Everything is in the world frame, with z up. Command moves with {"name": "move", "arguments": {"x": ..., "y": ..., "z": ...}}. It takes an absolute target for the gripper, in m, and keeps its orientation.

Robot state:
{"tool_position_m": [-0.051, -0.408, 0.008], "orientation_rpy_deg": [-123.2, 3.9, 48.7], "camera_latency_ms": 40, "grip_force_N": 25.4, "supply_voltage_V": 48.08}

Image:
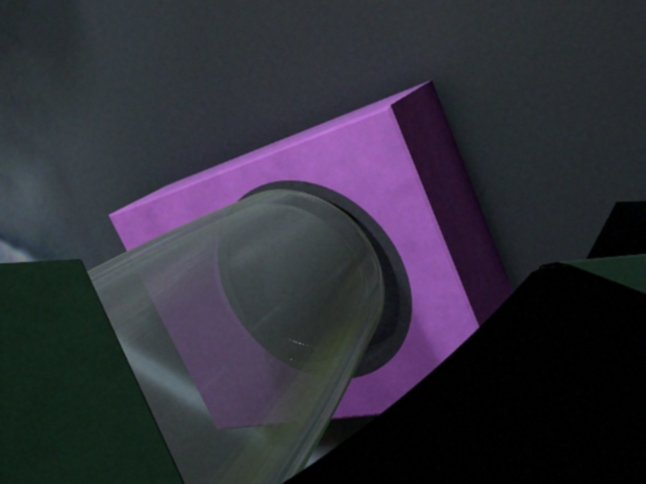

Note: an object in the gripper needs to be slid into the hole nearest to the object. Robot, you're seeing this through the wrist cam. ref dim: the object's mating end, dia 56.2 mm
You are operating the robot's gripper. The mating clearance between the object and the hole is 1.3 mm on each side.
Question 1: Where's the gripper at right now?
[-0.051, -0.408, 0.008]

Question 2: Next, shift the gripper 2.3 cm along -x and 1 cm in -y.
{"name": "move", "arguments": {"x": -0.074, "y": -0.418, "z": 0.008}}

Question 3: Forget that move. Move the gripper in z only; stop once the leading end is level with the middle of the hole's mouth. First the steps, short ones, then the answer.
Now at [-0.051, -0.408, 0.008]
Move by [0.000, 0.000, -0.003]
x: -0.051 + 0.000 = -0.051
y: -0.408 + 0.000 = -0.408
z: 0.008 - 0.003 = 0.005
So: {"name": "move", "arguments": {"x": -0.051, "y": -0.408, "z": 0.005}}
